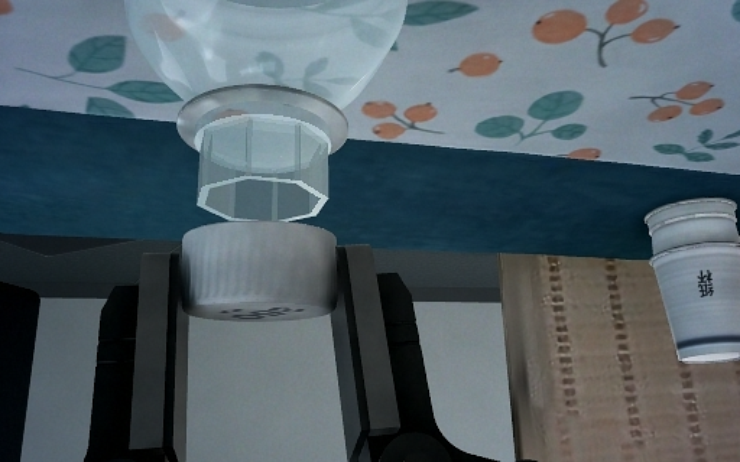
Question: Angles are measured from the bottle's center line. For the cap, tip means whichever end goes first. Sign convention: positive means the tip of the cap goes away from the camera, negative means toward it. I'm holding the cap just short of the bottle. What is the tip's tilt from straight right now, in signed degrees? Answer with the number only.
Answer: -5

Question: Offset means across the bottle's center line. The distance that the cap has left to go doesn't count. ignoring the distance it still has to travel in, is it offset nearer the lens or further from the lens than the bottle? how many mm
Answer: further from the lens, 10.1 mm

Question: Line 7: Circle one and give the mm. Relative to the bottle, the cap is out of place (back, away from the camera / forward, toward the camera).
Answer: Back, away from the camera, 10.1 mm

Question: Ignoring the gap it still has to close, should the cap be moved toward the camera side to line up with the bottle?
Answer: Yes
